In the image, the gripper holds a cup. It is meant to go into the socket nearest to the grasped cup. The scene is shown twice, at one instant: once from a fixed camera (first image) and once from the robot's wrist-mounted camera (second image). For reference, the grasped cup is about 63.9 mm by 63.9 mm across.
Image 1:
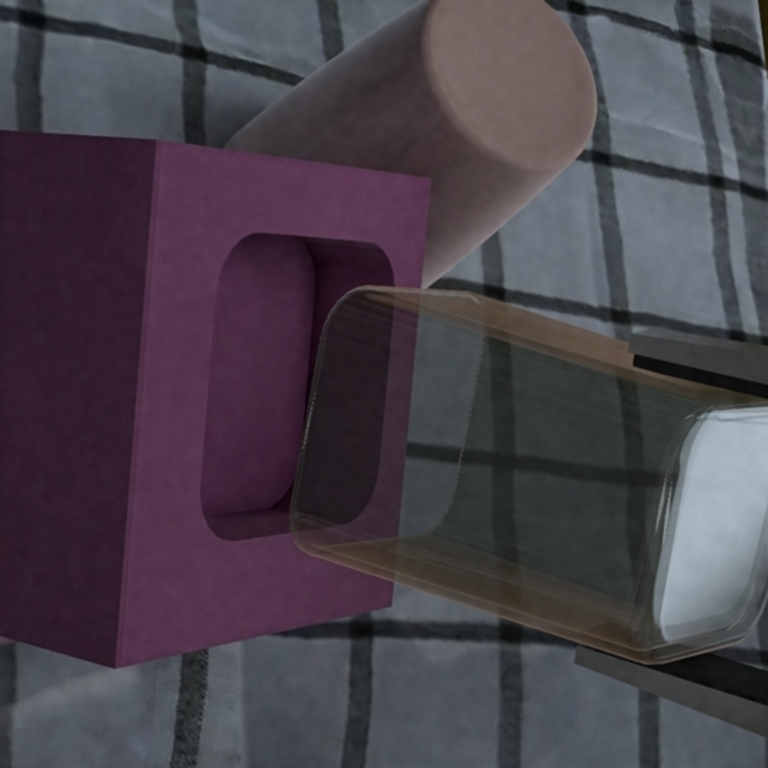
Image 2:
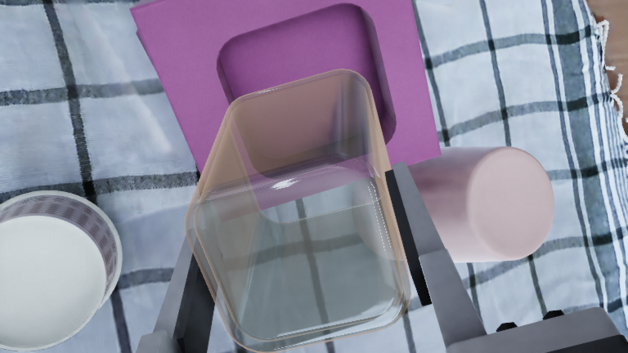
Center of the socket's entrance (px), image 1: (303, 386)
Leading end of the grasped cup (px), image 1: (391, 419)
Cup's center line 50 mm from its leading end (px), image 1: (564, 475)
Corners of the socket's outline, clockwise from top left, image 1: (221, 229), (399, 243), (374, 520), (195, 547)
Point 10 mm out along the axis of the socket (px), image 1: (338, 391)
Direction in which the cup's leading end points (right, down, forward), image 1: [-0.76, -0.23, 0.61]
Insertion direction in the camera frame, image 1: [-0.82, -0.12, 0.55]
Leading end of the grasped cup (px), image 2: (310, 152)
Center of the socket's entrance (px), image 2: (310, 97)
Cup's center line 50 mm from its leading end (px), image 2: (306, 202)
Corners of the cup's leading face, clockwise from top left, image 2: (216, 102), (364, 60), (398, 198), (263, 231)
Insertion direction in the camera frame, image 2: [-0.11, -0.43, 0.90]
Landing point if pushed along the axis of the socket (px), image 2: (307, 141)
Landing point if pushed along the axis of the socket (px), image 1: (350, 412)

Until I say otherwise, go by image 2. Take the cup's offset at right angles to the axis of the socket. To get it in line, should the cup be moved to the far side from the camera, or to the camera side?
To the camera side, 19.9 mm.

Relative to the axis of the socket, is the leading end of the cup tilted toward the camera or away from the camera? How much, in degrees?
Away, 5 deg

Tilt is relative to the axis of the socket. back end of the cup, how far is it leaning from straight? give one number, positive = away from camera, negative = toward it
-5°

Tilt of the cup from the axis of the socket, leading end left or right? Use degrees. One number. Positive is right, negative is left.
7

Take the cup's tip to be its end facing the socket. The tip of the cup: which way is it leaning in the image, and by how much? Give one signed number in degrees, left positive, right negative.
-7°
